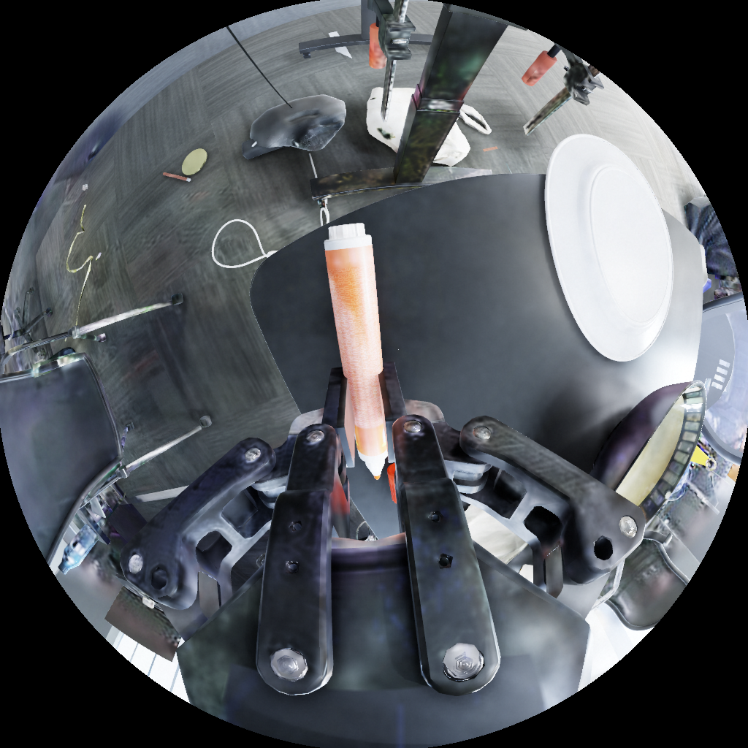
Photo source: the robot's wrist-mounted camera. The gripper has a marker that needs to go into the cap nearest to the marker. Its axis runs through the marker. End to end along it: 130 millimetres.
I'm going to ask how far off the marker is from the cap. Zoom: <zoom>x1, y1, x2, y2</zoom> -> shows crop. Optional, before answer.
<zoom>330, 410, 430, 510</zoom>
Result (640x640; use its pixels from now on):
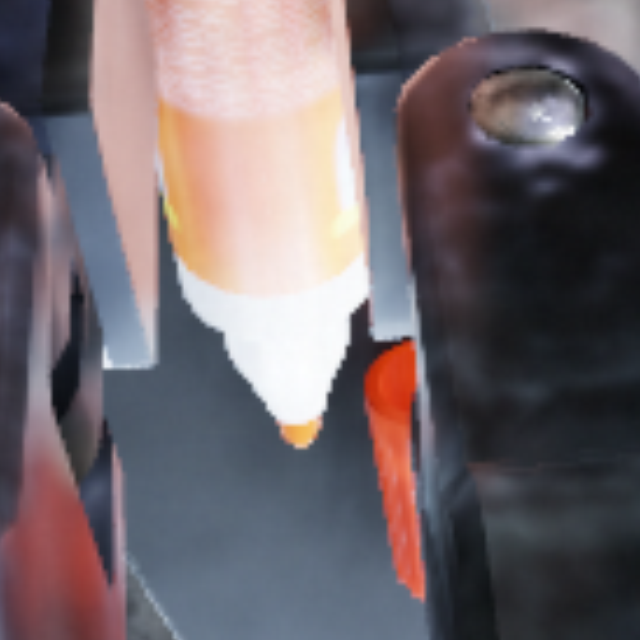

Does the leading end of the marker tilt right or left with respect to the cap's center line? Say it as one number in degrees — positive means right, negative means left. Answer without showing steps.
-1

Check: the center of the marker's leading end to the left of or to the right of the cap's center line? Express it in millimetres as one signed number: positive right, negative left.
-13

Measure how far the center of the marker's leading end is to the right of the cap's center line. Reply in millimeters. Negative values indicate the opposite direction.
-13

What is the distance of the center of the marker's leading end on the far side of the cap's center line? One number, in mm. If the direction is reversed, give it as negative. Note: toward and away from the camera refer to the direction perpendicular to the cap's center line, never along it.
-12

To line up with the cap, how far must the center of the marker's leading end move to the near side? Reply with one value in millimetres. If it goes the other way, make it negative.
-12

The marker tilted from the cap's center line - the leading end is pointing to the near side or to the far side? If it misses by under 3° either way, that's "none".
far side

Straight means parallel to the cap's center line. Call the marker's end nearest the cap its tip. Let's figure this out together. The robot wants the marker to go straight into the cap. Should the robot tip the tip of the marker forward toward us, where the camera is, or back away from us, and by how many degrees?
Forward toward us, 14 degrees.
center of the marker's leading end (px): (302,444)
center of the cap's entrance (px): (435,379)
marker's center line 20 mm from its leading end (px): (283,308)
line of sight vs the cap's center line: 51°
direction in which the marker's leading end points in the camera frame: [0.09, 0.85, 0.53]
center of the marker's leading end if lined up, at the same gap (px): (433,348)
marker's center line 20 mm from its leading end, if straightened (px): (279,270)
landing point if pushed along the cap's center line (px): (306,475)
